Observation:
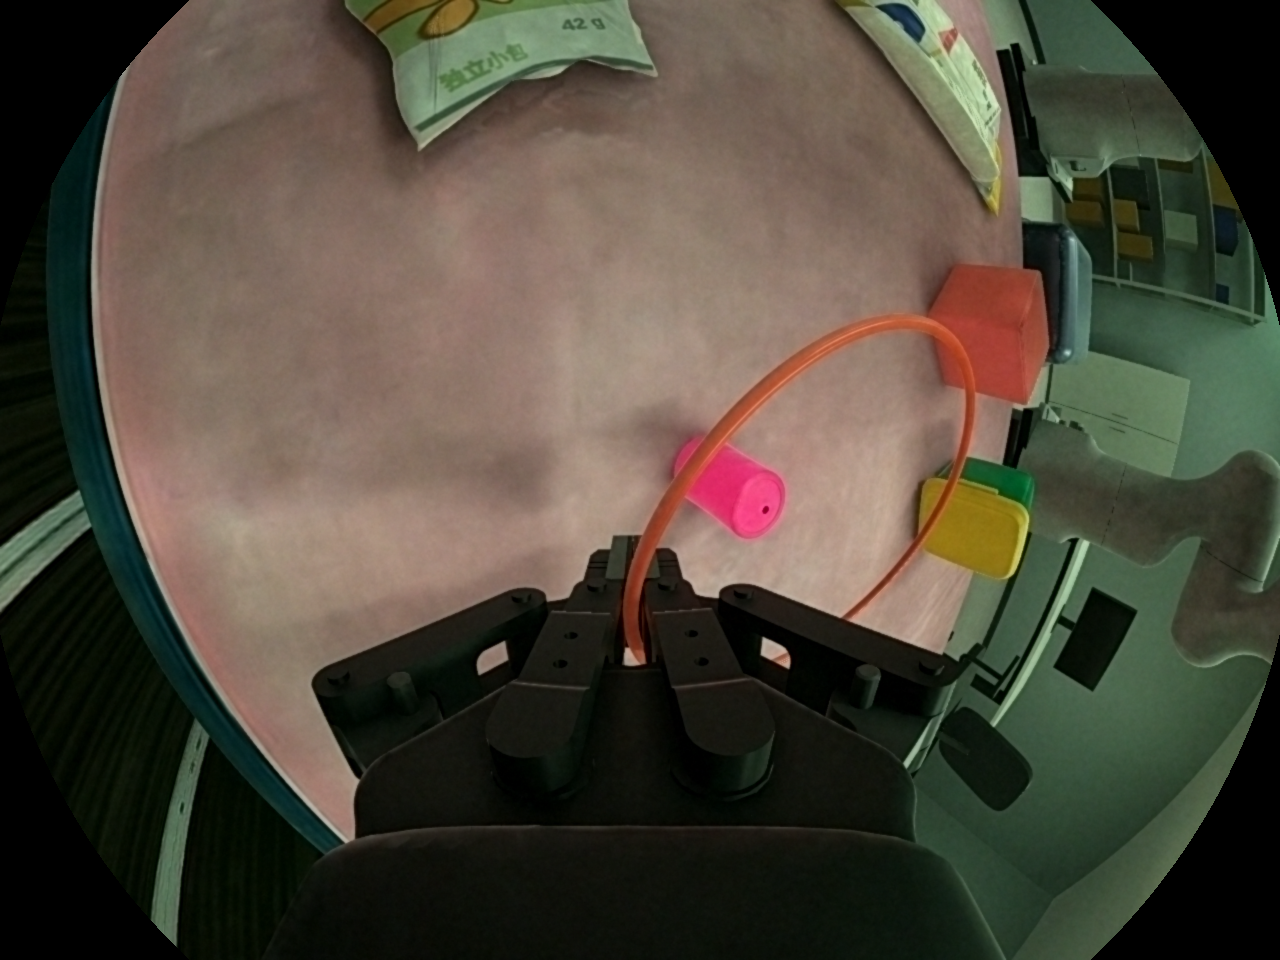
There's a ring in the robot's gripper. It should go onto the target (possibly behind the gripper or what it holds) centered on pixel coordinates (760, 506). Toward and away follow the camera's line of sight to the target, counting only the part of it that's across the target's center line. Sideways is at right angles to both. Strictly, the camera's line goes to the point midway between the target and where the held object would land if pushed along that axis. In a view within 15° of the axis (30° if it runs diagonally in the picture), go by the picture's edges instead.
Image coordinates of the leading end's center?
(833, 534)
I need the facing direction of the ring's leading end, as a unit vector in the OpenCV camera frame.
[-0.39, -0.55, 0.74]
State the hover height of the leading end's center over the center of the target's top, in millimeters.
35.9 mm
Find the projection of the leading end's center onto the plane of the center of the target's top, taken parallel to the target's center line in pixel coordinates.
(762, 496)
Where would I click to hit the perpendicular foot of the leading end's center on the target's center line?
(829, 545)
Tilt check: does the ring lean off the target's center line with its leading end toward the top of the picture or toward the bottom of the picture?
up
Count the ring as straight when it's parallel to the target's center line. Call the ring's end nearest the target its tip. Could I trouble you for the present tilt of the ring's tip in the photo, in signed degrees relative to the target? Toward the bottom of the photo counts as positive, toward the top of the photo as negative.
-14°
